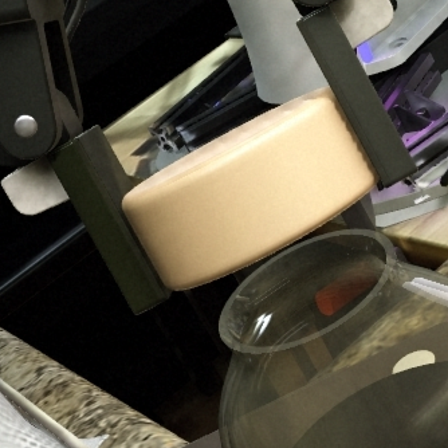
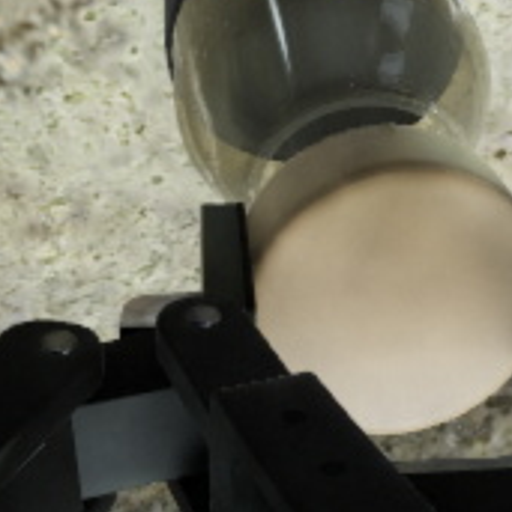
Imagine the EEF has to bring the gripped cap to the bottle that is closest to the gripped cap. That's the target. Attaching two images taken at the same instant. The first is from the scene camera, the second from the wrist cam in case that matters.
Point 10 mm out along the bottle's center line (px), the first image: [284, 250]
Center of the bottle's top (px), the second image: [359, 187]
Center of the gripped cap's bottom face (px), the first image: [276, 231]
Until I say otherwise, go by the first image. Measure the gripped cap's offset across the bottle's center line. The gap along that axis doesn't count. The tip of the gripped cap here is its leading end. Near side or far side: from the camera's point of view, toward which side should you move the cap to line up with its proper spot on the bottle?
Far side
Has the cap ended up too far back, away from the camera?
No
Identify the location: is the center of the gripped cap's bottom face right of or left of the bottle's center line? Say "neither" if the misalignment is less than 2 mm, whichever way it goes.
neither
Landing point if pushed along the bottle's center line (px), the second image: [362, 197]
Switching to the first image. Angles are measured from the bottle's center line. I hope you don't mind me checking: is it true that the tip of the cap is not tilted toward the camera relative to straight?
No
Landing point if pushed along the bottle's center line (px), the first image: [310, 291]
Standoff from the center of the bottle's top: 15.9 mm
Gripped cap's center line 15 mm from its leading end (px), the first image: [241, 167]
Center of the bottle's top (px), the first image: [305, 287]
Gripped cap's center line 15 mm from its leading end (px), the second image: [394, 295]
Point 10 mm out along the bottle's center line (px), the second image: [369, 222]
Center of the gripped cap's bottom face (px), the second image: [378, 254]
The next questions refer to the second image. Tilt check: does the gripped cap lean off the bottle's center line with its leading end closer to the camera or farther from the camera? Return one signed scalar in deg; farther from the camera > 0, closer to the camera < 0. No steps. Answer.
16.7
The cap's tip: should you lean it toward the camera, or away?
toward
